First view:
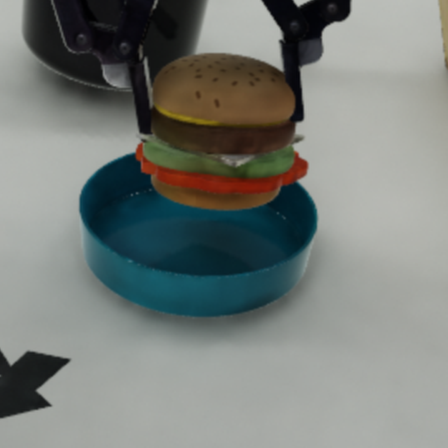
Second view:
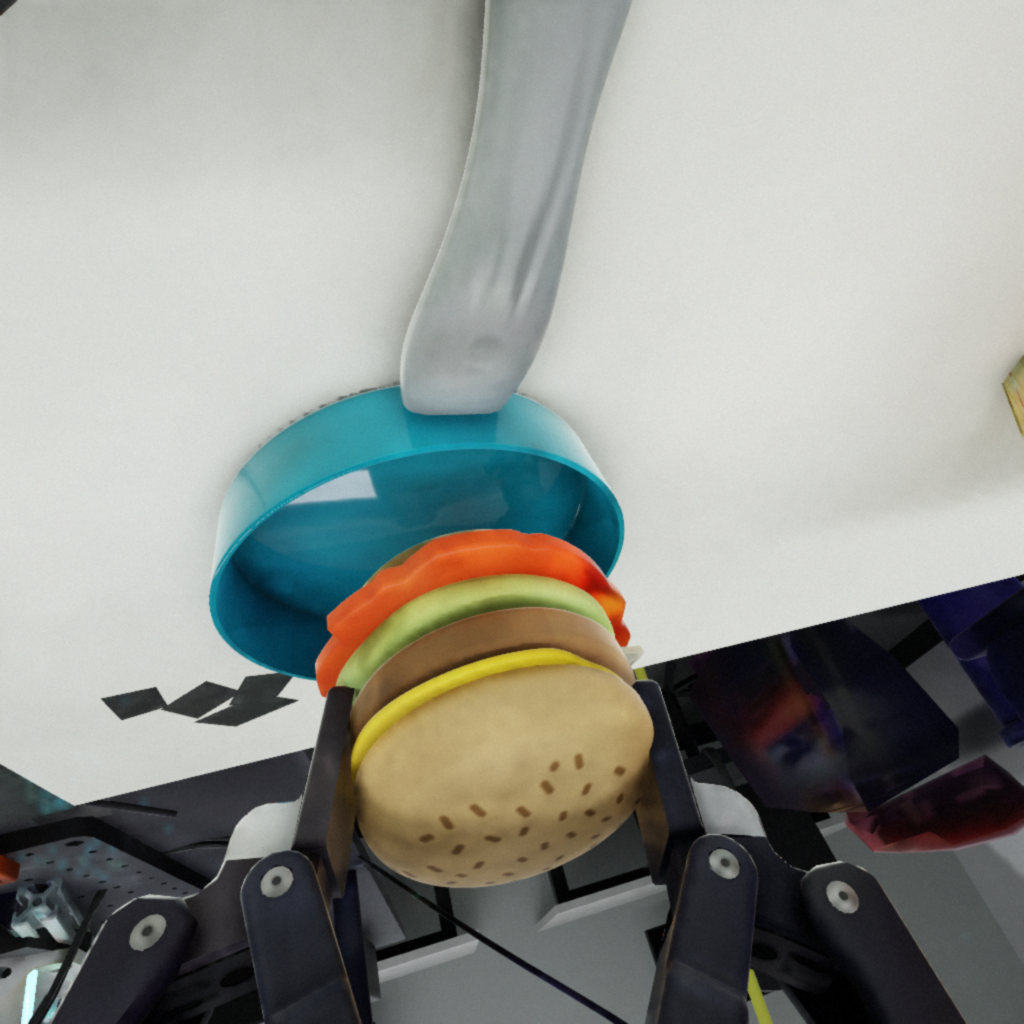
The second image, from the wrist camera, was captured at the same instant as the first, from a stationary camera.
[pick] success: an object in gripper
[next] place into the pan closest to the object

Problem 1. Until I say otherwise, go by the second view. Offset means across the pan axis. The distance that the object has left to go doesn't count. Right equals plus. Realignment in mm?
-6.3 mm

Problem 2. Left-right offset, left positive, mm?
-6.3 mm

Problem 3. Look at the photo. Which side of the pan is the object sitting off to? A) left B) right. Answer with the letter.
B

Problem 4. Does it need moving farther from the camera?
Yes.

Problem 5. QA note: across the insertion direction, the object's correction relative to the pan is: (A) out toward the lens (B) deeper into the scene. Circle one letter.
B

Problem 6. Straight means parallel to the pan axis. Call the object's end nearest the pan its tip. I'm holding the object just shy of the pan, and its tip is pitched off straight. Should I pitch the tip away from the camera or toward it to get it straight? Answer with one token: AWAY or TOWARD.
TOWARD
